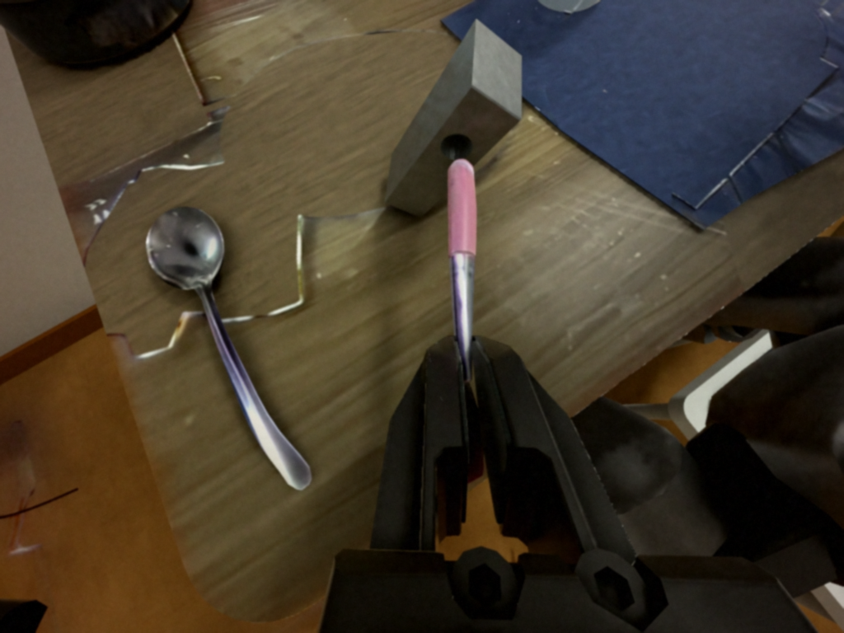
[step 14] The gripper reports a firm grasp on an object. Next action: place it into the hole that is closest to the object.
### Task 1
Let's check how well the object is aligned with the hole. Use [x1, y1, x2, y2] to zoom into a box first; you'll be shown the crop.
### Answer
[390, 80, 560, 250]
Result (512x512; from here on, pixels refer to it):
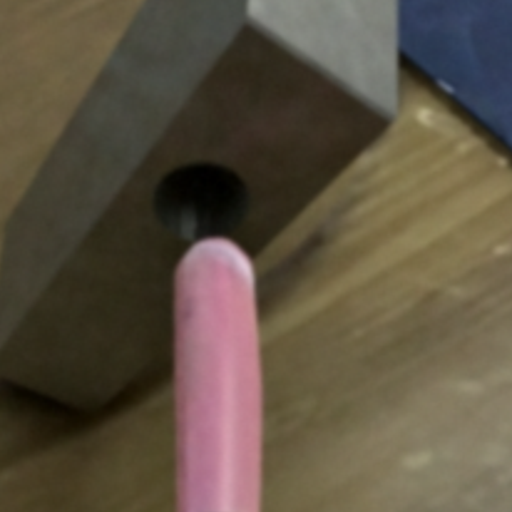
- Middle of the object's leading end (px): (213, 252)
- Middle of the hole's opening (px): (200, 203)
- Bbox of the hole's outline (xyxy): [153, 162, 249, 240]
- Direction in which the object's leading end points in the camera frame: [0.03, -0.95, 0.30]
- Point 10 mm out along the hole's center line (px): (196, 259)
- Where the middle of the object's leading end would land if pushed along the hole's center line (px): (218, 179)

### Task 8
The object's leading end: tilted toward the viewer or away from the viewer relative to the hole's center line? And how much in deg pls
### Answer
Away, 0.7 degrees

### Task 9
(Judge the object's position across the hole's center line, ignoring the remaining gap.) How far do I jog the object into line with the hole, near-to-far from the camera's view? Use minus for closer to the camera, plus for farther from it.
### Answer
+4.2 mm

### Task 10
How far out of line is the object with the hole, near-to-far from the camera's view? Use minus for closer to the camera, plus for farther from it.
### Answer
-4.2 mm

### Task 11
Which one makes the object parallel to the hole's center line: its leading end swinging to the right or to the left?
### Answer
Right

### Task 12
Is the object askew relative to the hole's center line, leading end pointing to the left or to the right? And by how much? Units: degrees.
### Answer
Left, 3.8 degrees
